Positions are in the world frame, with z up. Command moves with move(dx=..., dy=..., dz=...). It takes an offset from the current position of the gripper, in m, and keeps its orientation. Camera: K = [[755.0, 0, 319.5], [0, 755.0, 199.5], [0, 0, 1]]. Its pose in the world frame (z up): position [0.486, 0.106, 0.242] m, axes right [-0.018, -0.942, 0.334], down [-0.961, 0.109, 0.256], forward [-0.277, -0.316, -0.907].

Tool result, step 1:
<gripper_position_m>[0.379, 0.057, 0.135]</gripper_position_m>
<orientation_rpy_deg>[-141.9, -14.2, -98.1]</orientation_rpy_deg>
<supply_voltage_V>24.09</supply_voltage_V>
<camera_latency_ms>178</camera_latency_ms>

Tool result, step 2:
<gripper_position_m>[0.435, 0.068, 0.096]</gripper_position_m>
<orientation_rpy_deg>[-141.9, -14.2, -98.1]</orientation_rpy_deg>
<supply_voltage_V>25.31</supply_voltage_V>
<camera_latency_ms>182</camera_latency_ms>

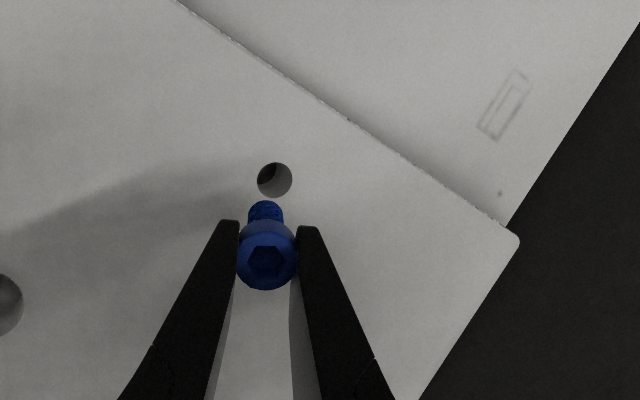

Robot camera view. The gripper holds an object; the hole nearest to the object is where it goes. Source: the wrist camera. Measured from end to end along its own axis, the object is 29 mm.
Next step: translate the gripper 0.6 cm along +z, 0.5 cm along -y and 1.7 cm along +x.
move(dx=0.017, dy=-0.005, dz=0.006)
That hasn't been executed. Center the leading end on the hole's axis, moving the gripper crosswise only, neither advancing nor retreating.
move(dx=0.006, dy=-0.005, dz=0.000)
